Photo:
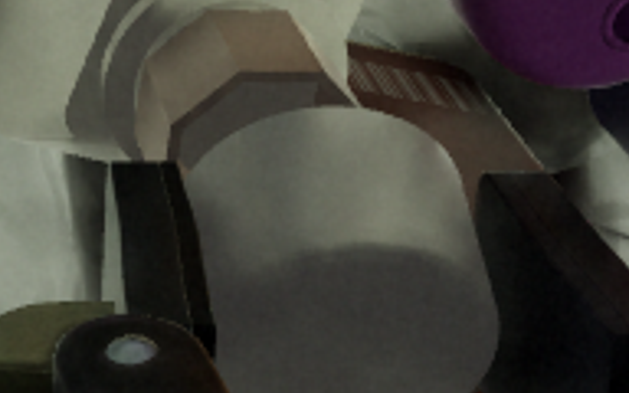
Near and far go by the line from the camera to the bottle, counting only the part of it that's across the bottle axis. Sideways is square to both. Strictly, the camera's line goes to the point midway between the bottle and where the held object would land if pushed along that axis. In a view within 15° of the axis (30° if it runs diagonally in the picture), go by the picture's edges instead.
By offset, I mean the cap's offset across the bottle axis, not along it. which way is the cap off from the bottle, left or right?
right

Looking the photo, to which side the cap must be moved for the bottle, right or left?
Left

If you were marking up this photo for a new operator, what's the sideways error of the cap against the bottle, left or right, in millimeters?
Right, 2.4 mm

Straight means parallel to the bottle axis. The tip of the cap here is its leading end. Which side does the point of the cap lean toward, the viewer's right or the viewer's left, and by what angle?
The viewer's right, 12°

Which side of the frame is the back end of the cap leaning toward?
Left

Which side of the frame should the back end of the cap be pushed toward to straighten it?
Right

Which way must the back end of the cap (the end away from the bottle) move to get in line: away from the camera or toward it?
Toward it

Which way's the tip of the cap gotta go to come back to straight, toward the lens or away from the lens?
Away

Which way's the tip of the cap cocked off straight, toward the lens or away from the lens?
Toward
